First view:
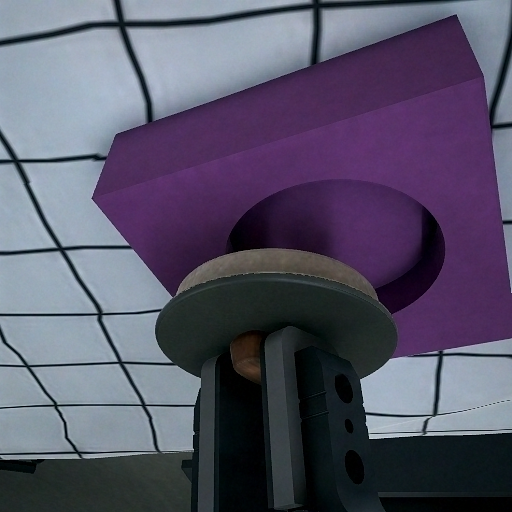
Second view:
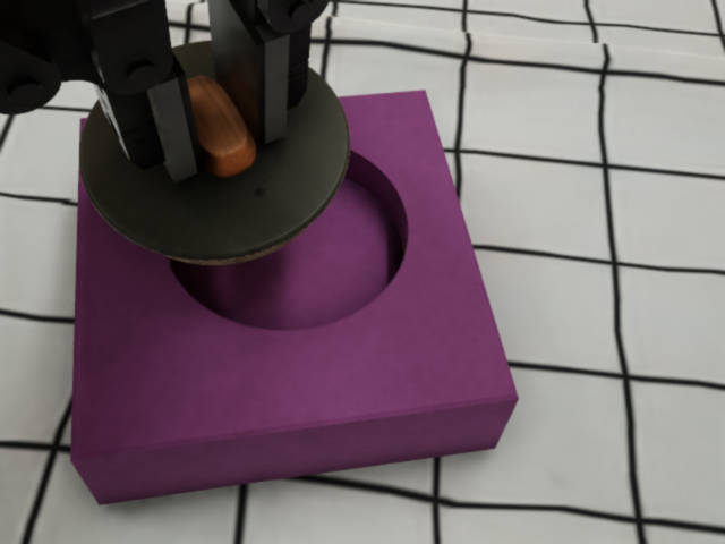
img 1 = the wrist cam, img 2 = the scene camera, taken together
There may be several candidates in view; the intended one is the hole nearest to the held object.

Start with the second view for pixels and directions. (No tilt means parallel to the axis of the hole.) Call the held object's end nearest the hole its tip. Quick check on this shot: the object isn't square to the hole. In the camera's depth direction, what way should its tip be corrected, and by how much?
Toward the camera, 6°
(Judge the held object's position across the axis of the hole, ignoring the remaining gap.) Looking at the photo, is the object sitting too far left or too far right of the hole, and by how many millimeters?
Too far left, 14 mm
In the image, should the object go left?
No
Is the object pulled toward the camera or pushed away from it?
pushed
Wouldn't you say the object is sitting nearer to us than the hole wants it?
No
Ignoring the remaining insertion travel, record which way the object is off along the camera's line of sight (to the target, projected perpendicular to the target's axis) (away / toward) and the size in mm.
Away, 6 mm
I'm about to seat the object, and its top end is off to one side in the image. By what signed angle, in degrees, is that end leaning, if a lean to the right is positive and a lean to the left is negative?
-2°
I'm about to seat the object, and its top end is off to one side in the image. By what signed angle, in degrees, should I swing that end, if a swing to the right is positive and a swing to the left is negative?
2°
